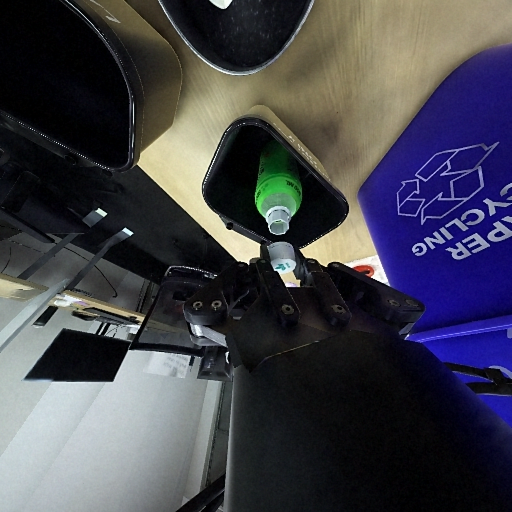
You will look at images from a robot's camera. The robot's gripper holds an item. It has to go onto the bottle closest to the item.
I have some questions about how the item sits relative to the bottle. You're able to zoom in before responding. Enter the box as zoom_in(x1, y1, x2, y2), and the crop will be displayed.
zoom_in(240, 190, 340, 290)
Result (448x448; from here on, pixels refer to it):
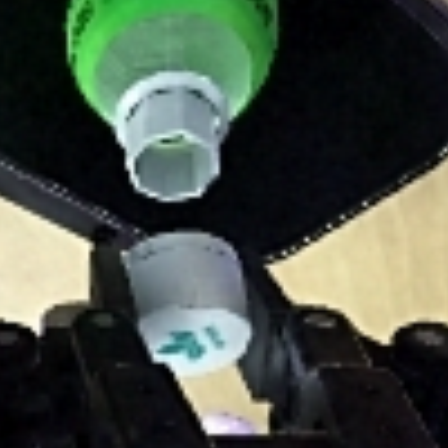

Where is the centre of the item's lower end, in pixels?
(175, 271)

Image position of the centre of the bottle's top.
(172, 168)

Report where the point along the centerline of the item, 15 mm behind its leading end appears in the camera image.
(183, 323)

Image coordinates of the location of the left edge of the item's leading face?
(113, 278)

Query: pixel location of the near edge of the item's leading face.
(175, 230)

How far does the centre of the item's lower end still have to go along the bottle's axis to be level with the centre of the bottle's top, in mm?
31 mm

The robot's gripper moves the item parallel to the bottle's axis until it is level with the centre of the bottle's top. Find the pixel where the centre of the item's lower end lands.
(173, 183)

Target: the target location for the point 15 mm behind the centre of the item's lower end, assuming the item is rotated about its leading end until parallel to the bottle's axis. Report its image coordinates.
(176, 322)

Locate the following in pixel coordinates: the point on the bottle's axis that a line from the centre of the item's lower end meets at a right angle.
(174, 257)

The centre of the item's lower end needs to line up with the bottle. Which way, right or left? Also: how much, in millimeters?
0 mm

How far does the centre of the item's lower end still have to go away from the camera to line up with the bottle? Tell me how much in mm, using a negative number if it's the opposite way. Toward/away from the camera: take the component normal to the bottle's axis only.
-5

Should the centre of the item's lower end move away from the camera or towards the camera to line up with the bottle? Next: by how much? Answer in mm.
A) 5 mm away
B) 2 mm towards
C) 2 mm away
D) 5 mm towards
D
